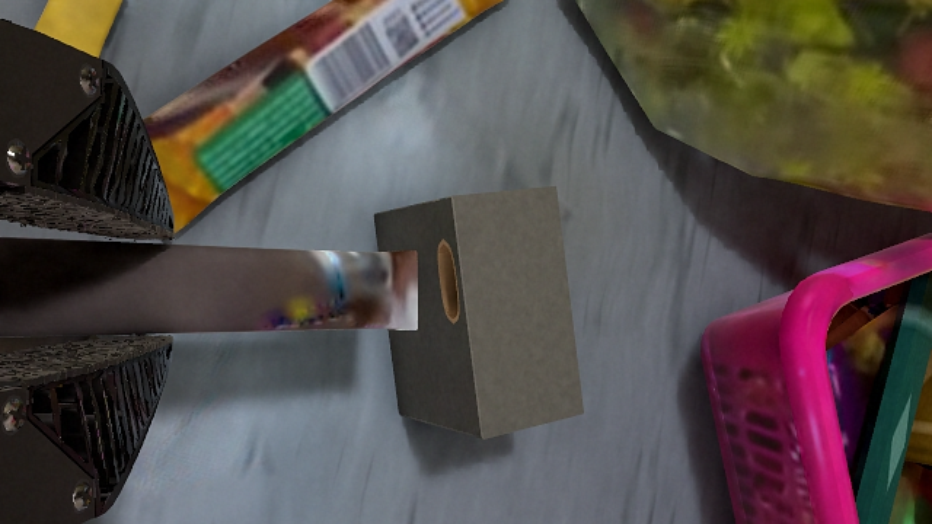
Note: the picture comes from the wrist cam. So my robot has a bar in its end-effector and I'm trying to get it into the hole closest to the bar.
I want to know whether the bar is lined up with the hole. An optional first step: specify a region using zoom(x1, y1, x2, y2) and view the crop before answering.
zoom(150, 0, 660, 510)
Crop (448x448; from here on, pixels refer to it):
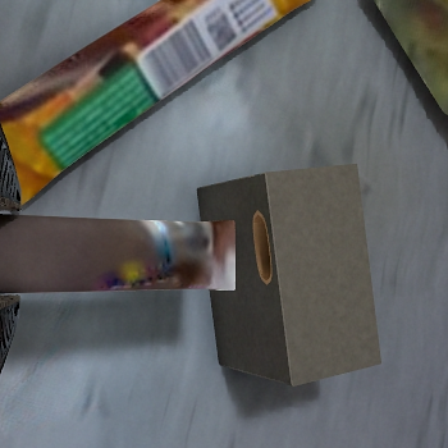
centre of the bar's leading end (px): [235, 255]

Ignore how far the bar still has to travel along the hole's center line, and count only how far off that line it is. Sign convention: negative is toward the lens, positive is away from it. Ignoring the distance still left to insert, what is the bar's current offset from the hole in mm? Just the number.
-15
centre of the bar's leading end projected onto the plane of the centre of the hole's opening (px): [282, 248]
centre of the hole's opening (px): [262, 247]

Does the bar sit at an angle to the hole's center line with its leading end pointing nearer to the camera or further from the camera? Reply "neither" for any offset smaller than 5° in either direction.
further

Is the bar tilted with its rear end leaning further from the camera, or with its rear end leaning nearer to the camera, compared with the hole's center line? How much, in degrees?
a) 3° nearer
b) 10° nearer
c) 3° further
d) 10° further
b
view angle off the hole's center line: 63°
